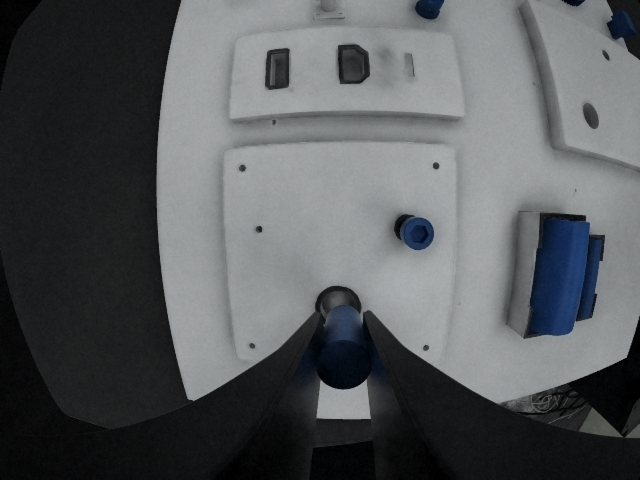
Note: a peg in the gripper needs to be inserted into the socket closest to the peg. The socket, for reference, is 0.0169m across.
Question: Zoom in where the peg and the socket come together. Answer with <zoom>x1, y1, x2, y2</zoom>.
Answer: <zoom>220, 230, 400, 410</zoom>
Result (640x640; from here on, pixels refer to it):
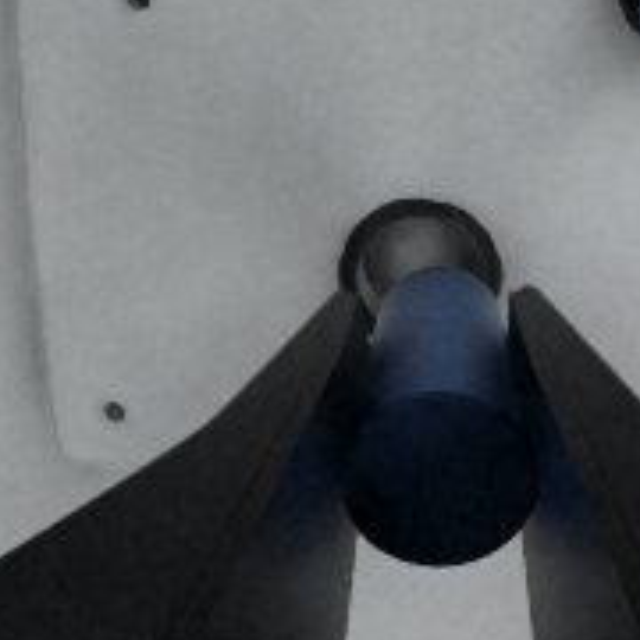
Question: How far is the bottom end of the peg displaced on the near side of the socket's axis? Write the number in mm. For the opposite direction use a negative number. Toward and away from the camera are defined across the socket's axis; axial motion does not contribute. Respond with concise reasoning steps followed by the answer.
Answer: Leading end at (439, 325), socket at (420, 277)
Gap along the axis ≈ 6.5 mm
Pushed straight in, it lands at (439, 305)
Its miss has a component of 27.7 px to the far side
Scale that way ≈ 6.85 px/mm
Offset = 27.7 / 6.85 = 4.0 mm
Answer: -4.0
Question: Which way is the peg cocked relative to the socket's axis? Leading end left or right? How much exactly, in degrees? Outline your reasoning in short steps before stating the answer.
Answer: Leading end at (439, 325)
30 mm back along its center line: (436, 401)
If it were straight, that would be at (438, 443)
The difference has a component of 3.3 px left
At about 10.09 px/mm, that's 3.3 / 10.09 = 0.3 mm
Its rear end leans asin(0.3 / 30) = 1° that way, so its leading end points right
Answer: 1° right
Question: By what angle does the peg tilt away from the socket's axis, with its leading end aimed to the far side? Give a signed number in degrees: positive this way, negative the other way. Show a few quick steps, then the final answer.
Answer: Leading end at (439, 325)
30 mm back along its center line: (436, 401)
If it were straight, that would be at (438, 443)
The difference has a component of 40.5 px to the near side
At about 8.56 px/mm, that's 40.5 / 8.56 = 4.7 mm
Its rear end leans asin(4.7 / 30) = 9° that way, so its leading end points to the far side
Answer: 9
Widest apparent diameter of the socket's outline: 129 px
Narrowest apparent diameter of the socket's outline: 118 px
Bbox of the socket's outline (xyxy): [356, 216, 485, 335]
